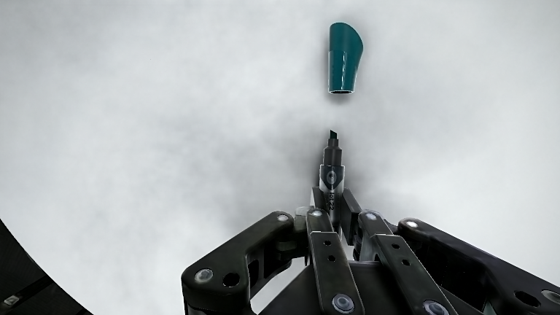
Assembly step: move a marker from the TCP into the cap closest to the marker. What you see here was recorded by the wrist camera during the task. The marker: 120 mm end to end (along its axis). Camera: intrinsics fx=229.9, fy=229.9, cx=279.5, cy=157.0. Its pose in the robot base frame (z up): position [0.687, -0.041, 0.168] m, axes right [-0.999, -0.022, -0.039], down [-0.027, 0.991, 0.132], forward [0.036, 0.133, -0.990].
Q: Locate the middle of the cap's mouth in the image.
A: (341, 92)
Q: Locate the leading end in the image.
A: (332, 130)
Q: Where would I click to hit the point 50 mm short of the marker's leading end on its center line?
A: (329, 202)
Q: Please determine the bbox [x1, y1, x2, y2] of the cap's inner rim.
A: [330, 90, 351, 93]
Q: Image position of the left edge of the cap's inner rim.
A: (330, 92)
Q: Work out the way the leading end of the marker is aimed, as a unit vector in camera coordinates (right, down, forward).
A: [0.04, -1.00, -0.02]
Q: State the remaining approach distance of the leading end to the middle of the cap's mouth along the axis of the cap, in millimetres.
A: 25.1 mm
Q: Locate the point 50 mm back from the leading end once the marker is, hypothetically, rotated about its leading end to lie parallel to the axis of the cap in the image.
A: (328, 199)
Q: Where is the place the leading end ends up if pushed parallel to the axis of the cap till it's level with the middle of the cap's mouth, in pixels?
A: (334, 92)
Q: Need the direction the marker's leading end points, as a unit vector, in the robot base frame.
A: [-0.01, -0.99, -0.11]
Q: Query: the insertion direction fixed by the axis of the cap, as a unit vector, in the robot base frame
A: [0.00, -1.00, 0.02]
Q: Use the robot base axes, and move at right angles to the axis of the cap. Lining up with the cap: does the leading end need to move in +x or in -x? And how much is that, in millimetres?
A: -x, 3.7 mm
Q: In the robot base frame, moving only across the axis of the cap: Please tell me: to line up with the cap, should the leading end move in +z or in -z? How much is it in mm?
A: Unclear from this view: probably between 2.0 mm -z and 9.0 mm +z. I'd look again from closer, or from another side.
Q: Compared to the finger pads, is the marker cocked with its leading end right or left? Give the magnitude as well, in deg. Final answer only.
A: 0 deg
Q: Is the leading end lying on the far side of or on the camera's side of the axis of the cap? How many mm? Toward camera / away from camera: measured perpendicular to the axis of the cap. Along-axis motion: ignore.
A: Unclear from this view: probably between 14.0 mm to the camera's side and 8.0 mm to the far side. A closer look or another angle would help.
